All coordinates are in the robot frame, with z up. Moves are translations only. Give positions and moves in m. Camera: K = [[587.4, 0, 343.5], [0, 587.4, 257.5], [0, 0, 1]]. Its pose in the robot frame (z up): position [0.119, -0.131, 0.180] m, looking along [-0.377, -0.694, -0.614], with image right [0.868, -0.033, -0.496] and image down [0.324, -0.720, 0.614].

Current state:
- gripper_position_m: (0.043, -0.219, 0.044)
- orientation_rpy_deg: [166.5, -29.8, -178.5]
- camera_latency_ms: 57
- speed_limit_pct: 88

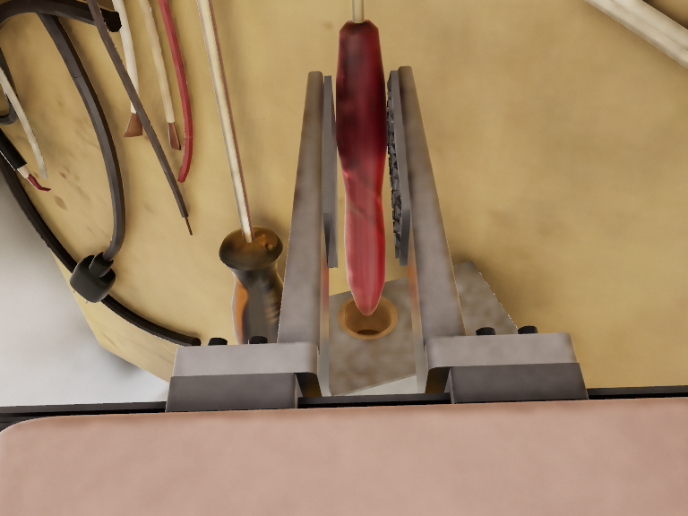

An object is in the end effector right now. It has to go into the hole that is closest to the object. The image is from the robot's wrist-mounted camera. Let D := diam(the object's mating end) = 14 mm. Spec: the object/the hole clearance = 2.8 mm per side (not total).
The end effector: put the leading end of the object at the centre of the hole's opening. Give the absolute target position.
(0.042, -0.224, 0.042)
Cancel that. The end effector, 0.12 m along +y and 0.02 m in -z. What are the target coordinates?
(0.043, -0.099, 0.024)
